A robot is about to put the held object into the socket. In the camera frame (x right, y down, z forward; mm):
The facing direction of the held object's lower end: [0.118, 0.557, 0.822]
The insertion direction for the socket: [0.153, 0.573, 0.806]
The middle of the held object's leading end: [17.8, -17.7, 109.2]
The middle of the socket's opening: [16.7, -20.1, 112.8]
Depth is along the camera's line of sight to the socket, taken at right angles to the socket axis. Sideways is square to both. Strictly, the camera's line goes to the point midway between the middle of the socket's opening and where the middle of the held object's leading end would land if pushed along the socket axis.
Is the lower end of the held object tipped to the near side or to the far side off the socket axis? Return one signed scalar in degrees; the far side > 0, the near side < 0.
1

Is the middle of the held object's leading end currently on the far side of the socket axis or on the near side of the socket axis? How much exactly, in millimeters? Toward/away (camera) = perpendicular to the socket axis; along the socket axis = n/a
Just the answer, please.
Near side, 4.0 mm

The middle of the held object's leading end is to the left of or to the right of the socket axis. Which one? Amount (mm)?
Right, 1.6 mm

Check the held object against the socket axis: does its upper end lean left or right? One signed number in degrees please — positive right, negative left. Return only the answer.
2
